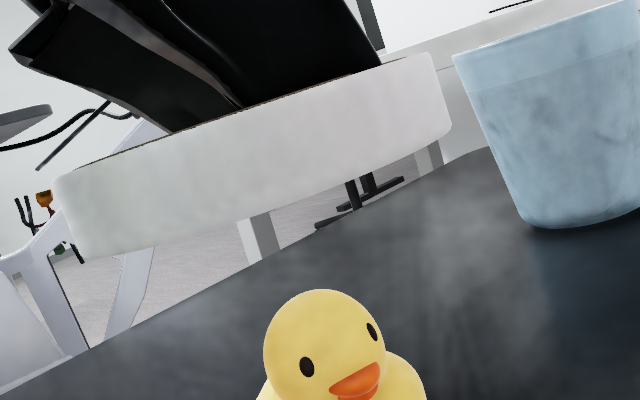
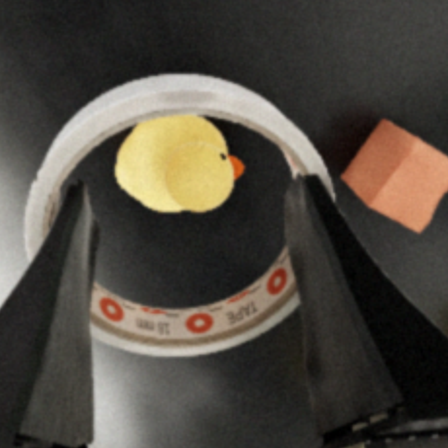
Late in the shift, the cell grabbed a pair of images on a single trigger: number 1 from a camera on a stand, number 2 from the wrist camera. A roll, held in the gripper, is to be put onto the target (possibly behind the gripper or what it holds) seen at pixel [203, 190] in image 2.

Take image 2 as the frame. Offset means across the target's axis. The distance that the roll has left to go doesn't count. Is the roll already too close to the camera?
Yes

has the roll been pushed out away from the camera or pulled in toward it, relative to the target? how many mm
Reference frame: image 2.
pulled in toward the camera, 4.8 mm

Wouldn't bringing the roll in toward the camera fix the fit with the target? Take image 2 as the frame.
No

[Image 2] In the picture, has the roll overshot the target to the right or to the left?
It has overshot to the left.
